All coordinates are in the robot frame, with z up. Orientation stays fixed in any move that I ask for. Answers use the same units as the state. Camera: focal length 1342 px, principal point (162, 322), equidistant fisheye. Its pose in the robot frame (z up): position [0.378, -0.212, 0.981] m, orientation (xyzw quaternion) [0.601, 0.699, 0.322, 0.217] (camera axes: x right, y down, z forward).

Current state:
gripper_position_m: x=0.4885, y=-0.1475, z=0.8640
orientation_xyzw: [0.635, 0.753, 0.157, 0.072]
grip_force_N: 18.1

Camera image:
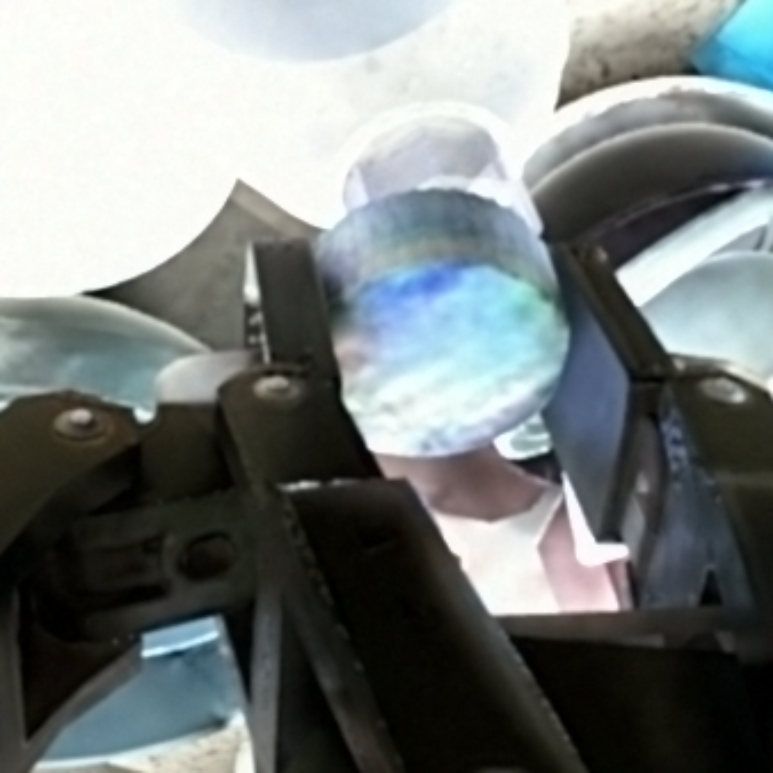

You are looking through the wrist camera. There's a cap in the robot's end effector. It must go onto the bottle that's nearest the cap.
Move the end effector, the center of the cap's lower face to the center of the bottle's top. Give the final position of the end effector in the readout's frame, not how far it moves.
x=0.4953, y=-0.1375, z=0.8473
